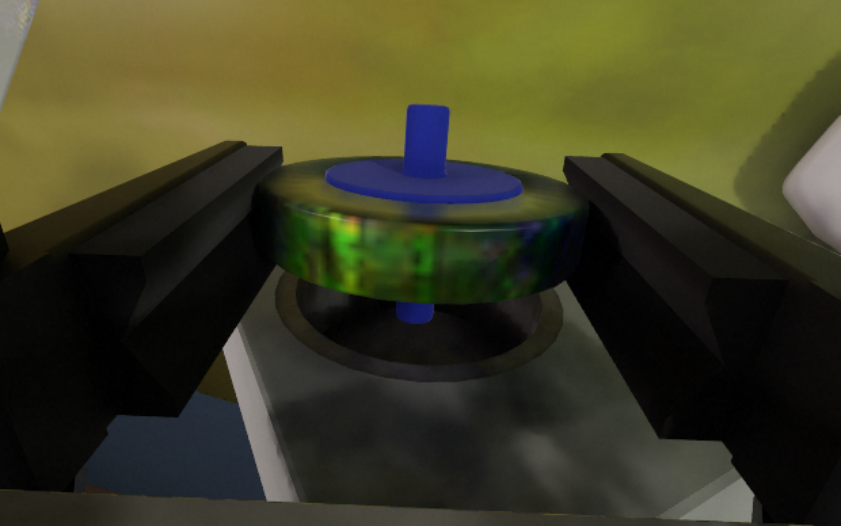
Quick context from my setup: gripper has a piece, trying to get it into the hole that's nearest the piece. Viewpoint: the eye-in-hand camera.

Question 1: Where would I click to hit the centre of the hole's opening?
x=419, y=286
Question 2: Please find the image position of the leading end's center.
x=414, y=316
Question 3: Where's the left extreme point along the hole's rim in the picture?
x=299, y=277
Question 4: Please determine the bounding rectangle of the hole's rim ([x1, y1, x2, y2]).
[296, 237, 543, 365]
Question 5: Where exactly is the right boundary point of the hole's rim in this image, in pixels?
x=540, y=297
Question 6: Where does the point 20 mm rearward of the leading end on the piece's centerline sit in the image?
x=420, y=227
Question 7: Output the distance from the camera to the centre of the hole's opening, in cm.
12.0 cm
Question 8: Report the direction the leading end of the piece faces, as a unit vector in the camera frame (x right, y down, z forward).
[-0.05, 0.94, 0.34]
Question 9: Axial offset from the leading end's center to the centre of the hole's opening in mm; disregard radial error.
4 mm
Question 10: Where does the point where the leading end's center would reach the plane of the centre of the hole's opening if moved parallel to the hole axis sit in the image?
x=413, y=331
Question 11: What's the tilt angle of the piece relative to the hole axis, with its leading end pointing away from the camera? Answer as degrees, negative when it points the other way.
-6.0
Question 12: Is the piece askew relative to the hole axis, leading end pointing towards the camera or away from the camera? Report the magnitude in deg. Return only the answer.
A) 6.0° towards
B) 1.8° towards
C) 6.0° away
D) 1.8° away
A
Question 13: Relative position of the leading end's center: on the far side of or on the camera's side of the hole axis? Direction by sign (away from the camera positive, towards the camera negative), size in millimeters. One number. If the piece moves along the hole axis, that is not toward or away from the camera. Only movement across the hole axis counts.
-20
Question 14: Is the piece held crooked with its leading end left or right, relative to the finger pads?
left
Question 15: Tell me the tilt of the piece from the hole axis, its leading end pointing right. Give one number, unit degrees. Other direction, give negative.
0.7
